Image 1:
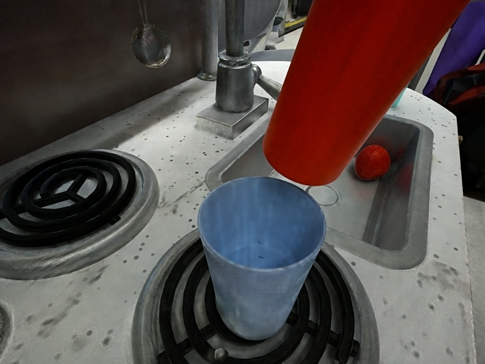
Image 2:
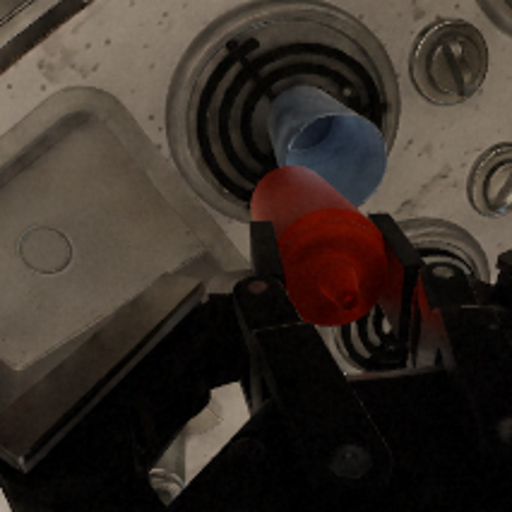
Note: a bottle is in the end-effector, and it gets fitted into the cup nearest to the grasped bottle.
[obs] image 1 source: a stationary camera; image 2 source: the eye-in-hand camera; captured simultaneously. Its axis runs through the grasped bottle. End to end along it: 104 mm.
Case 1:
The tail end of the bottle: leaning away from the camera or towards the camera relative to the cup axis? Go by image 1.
towards
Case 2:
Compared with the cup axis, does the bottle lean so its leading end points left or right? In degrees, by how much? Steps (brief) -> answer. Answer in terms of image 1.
Leading end at [301, 156]
50 mm back along its center line: [371, 22]
If it were straight, that would be at [329, 10]
The difference has a component of 41.7 px right
At about 3.77 px/mm, that's 41.7 / 3.77 = 11.1 mm
Its tail end leans asin(11.1 / 50) = 13° that way, so its leading end points left
So: left, 13°
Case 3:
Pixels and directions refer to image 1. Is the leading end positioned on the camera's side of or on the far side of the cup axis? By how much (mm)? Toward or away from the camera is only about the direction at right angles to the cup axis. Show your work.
Image 1: leading end at [301, 156], cup at [261, 215]
Image 2: leading end at [291, 204], cup at [336, 165]
Let g be the gap along the axis, d the offset away from image 1's camera, and s the offset to the right in image 1
s ≈ 11.6 mm
In image 1 it looks 25.3 mm out along the axis: 0.69 g + 0.73 d - 0.06 s = 25.3
In image 2 it looks -24.3 mm across the axis (right is positive): -0.98 d - 0.2 s = -24.3
Solving: g = 13.9 mm, d = 22.4 mm
So: far side, 22.4 mm
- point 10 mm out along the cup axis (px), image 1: [263, 196]
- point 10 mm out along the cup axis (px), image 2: [343, 174]
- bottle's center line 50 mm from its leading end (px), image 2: [311, 238]
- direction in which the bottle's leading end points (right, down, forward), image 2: [-0.03, -0.21, 0.98]
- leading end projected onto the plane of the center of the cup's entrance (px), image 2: [283, 190]
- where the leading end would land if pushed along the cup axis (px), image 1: [295, 182]
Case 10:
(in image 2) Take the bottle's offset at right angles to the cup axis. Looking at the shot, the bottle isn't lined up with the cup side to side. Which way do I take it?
Right
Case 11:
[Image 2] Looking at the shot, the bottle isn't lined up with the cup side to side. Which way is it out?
Left
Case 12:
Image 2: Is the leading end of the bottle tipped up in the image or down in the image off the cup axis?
down
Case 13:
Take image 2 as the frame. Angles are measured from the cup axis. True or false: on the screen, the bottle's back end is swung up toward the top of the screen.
True
